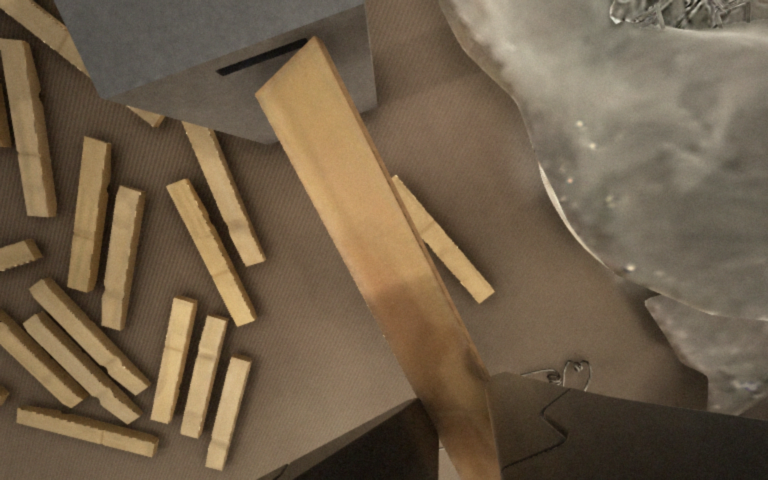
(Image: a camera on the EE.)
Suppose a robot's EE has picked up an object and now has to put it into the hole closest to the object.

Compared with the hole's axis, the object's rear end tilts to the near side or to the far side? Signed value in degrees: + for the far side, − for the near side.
-6
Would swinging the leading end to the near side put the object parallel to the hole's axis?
Yes
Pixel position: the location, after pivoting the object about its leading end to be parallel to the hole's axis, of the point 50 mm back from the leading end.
[363, 286]
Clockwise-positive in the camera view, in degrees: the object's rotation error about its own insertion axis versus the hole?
-23°
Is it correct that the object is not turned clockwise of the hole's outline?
Yes
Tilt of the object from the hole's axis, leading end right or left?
Left
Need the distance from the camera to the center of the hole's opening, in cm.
7.5 cm
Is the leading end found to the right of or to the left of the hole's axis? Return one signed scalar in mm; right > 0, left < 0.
3.8
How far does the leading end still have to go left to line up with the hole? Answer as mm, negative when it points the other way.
3.8
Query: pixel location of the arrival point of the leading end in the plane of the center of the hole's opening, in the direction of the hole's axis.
[280, 52]
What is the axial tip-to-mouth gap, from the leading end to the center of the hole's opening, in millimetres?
3.1 mm
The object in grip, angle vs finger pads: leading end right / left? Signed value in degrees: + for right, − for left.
0
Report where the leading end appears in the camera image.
[286, 68]
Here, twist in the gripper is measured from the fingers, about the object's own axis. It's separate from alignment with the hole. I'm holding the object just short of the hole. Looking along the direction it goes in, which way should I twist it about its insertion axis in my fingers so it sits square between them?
Clockwise
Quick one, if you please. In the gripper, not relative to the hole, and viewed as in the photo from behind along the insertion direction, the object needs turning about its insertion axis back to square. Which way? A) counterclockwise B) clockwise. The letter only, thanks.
B
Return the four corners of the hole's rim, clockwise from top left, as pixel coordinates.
[214, 71], [305, 37], [309, 44], [222, 76]
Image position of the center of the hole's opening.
[262, 57]
